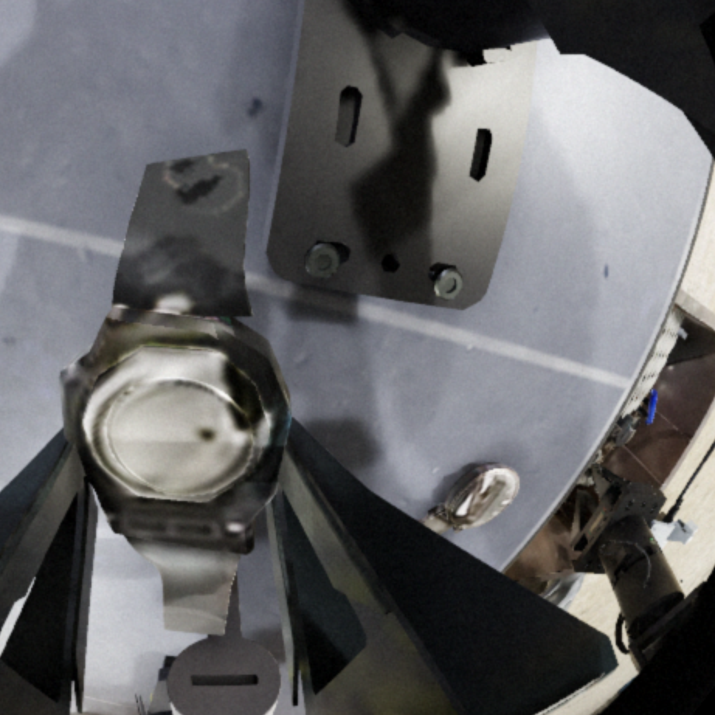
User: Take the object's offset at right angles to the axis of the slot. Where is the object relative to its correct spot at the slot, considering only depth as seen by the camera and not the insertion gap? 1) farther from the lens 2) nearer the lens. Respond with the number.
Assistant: 1

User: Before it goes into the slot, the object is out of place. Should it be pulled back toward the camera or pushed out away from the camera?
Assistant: Pulled back

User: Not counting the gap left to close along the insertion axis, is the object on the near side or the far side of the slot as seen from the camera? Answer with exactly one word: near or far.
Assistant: far

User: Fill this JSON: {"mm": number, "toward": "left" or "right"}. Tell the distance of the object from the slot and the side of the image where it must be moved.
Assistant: {"mm": 9.7, "toward": "right"}

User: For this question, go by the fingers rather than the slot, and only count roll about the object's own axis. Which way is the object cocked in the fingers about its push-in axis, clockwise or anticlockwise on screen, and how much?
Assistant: clockwise, 9°

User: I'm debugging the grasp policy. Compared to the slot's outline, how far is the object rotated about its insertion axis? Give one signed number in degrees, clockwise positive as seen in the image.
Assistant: 4°

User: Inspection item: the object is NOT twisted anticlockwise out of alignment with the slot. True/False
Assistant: True
